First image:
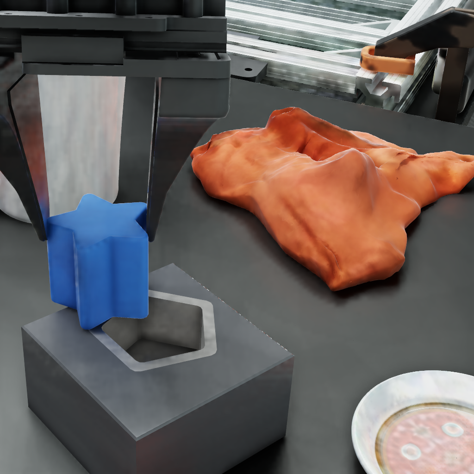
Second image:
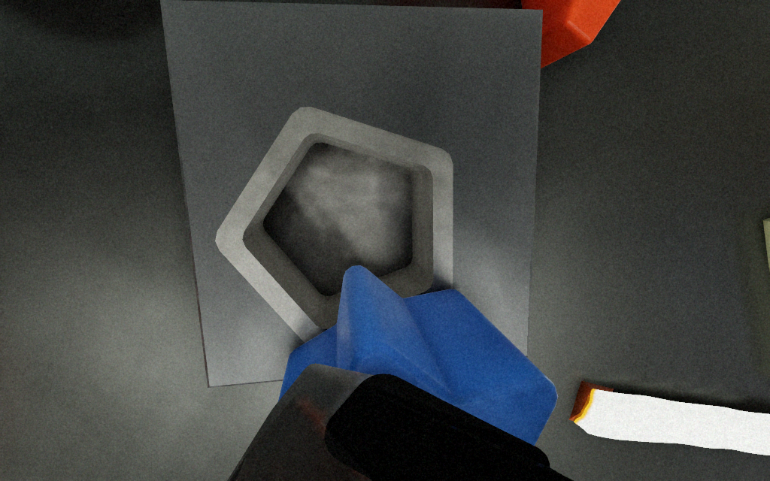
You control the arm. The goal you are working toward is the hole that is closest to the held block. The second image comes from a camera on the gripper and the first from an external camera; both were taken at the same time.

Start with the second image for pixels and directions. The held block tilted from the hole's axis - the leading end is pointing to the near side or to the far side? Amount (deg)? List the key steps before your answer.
Leading end at [385, 350]
10 mm back along its center line: [391, 373]
If it were straight, that would be at [391, 372]
The difference has a component of 0.5 px to the far side
At about 4.33 px/mm, that's 0.5 / 4.33 = 0.1 mm
Its back end leans asin(0.1 / 10) = 1° that way, so its leading end points to the near side
Final answer: 1° to the near side
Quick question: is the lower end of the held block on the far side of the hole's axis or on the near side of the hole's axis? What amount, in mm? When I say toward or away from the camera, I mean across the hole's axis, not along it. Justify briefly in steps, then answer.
The second image: leading end at [385, 350], hole at [349, 234]
The first image: leading end at [104, 299], hole at [157, 327]
Let g be the gap along the axis, d the offset away from the second image's camera, and s the offset to the right in the second image
s ≈ 0.6 mm
In the second image it looks 28.7 mm out along the axis: 0.16 g + 0.99 d - 0.02 s = 28.7
In the first image it looks 11.8 mm out along the axis: 0.78 g + 0.4 d - 0.48 s = 11.8
Solving: g = 0.7 mm, d = 28.9 mm
Final answer: 28.9 mm to the far side
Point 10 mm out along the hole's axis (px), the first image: [157, 308]
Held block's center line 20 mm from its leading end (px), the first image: [103, 260]
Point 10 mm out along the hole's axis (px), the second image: [351, 242]
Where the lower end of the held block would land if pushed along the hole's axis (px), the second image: [385, 349]
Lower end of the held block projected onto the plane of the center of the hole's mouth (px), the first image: [104, 300]
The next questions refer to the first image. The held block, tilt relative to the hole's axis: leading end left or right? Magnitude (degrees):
0°
